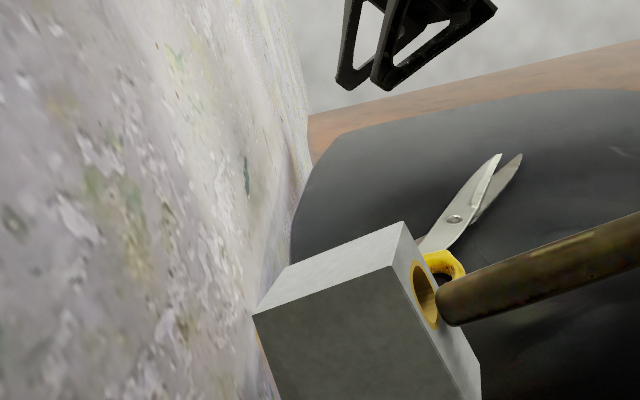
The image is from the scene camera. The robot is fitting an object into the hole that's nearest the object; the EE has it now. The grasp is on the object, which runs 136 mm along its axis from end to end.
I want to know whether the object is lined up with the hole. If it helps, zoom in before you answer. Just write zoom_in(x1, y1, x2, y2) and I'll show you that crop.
zoom_in(360, 120, 640, 400)
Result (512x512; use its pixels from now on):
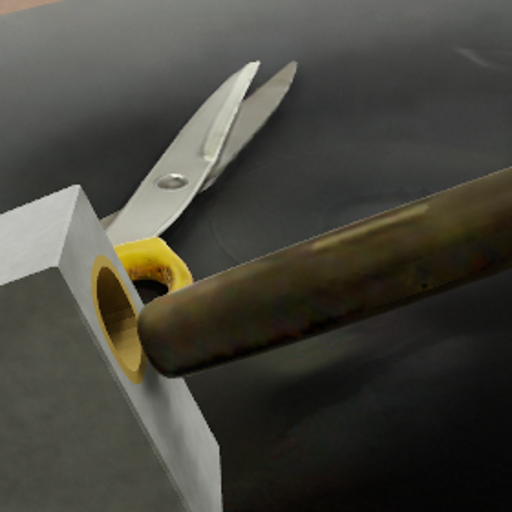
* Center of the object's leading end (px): (148, 344)
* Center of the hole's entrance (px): (119, 316)
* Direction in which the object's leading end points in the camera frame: [-0.80, 0.42, 0.43]
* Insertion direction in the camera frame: [-0.83, 0.38, 0.40]
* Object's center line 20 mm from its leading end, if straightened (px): (281, 303)
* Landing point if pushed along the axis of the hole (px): (136, 348)

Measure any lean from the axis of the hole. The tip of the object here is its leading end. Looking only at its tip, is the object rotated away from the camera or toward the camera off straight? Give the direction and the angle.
Away from the camera, 3°

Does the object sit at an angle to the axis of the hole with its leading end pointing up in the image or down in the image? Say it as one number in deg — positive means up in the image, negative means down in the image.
-2

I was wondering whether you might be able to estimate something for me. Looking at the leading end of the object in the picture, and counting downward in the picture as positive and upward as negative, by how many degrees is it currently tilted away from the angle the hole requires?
+2°

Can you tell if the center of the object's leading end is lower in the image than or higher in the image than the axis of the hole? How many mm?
5 mm lower
